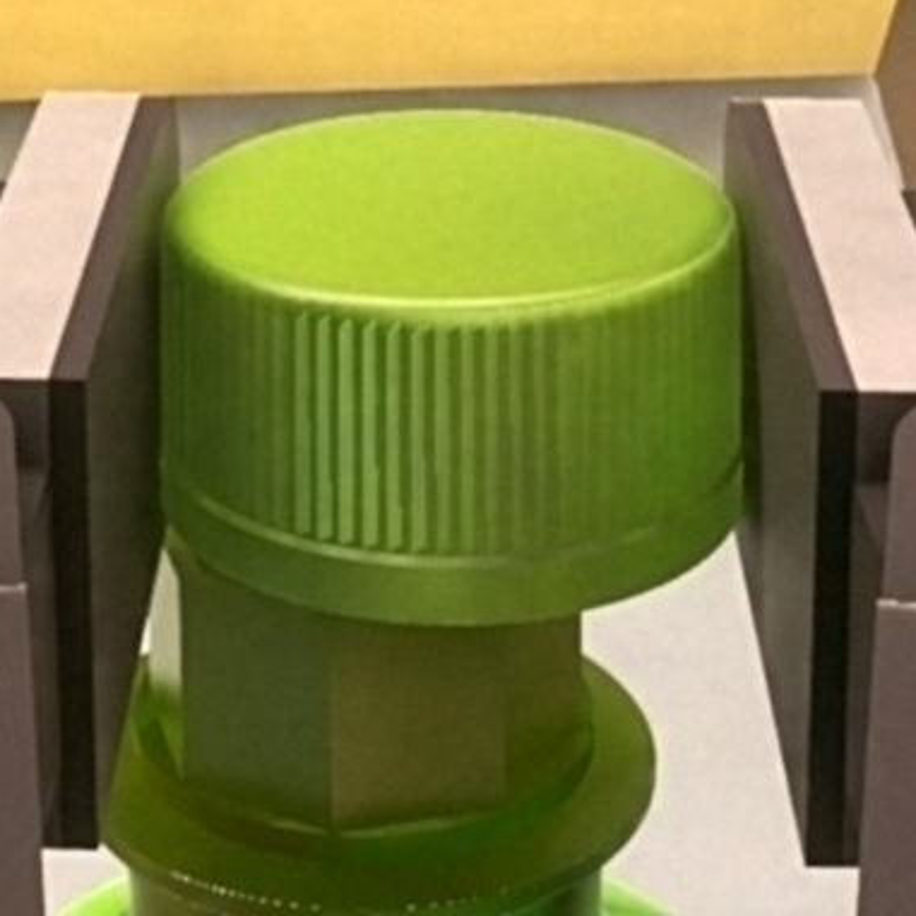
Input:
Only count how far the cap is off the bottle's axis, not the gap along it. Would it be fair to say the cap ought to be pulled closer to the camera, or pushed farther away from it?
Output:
pushed
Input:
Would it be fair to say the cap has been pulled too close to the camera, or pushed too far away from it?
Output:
pulled
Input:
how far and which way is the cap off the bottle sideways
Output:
4.8 mm right
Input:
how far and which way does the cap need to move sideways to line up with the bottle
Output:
4.8 mm left
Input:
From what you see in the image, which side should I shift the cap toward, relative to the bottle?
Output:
The left
